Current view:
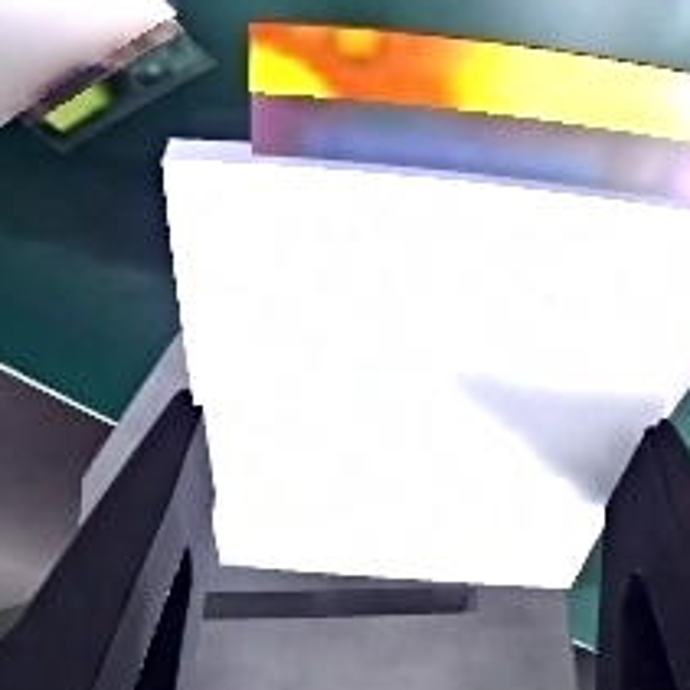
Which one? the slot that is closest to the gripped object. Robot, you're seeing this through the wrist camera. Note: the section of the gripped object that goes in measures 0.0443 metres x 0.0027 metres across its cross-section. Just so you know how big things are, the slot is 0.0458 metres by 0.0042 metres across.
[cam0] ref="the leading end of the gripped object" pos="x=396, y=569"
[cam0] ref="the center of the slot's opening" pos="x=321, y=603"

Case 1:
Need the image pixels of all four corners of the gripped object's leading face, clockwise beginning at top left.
x=227, y=546, x=563, y=570, x=564, y=589, x=224, y=564
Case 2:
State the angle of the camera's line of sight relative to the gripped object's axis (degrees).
26.7°
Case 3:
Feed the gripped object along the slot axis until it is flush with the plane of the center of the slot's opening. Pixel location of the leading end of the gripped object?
x=385, y=616
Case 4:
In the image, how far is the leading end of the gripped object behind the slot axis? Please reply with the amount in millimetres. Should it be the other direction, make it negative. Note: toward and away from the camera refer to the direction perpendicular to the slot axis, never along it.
-0.6
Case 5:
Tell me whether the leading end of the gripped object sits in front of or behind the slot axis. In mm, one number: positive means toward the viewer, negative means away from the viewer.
0.6
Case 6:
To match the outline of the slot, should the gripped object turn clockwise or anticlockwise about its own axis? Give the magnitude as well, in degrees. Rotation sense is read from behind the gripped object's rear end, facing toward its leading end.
Anticlockwise, 5.9°
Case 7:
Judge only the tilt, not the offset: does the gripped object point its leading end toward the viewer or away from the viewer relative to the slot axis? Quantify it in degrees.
Toward, 6.6°
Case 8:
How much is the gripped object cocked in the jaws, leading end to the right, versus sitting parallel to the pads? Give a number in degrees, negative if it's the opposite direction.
-0.2
